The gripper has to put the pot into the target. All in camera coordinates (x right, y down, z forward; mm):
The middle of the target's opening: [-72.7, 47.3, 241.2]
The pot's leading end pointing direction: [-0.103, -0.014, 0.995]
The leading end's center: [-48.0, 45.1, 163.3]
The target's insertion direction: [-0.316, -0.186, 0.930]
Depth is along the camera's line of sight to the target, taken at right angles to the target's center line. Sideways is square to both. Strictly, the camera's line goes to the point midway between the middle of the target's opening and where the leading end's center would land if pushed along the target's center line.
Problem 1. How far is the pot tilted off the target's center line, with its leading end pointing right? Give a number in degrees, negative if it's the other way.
+12
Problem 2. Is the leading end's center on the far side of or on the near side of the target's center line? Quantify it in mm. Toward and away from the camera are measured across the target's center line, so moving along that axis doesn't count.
17.5 mm to the near side
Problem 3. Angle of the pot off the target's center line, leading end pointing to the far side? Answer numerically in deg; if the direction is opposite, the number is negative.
+11
